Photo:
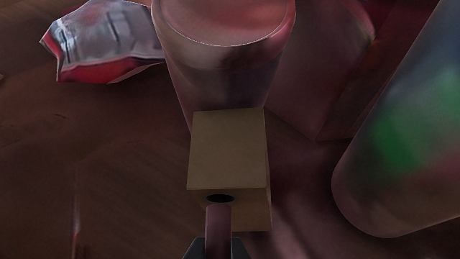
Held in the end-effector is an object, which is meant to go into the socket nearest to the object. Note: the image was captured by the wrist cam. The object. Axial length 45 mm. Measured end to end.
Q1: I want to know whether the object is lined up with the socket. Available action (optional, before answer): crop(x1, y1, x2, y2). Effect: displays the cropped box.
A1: crop(160, 149, 270, 259)
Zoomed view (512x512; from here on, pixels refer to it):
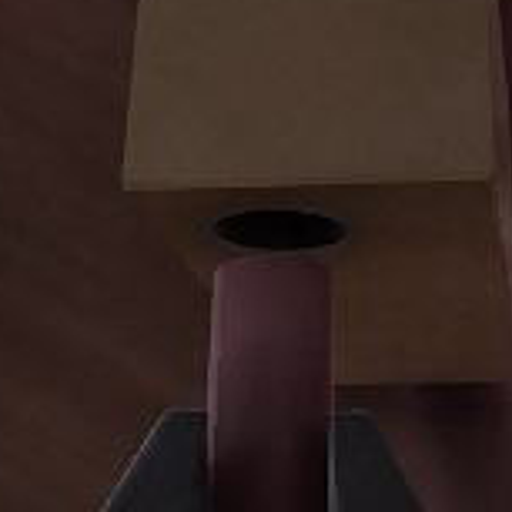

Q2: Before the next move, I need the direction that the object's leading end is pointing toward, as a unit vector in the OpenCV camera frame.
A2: [0.01, -0.81, 0.58]

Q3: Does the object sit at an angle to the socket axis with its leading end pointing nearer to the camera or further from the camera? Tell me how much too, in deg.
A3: Further, 6 degrees

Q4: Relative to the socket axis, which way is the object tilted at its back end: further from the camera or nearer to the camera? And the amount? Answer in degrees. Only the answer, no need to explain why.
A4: Nearer, 6 degrees

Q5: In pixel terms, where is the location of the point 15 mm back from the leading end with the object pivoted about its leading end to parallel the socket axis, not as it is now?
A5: [267, 466]

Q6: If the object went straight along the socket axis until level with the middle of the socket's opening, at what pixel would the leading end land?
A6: [275, 225]

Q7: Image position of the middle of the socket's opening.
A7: [280, 231]

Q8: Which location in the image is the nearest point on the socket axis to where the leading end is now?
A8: [278, 281]

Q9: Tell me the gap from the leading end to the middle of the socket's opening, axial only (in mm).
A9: 4.3 mm

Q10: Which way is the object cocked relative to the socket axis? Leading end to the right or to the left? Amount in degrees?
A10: 0 degrees

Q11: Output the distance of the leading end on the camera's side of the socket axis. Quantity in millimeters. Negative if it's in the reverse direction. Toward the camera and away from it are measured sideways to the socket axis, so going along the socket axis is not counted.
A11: 1.6

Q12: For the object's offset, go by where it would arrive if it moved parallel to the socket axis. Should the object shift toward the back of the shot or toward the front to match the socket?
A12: Toward the back

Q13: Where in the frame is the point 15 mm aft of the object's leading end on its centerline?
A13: [268, 462]
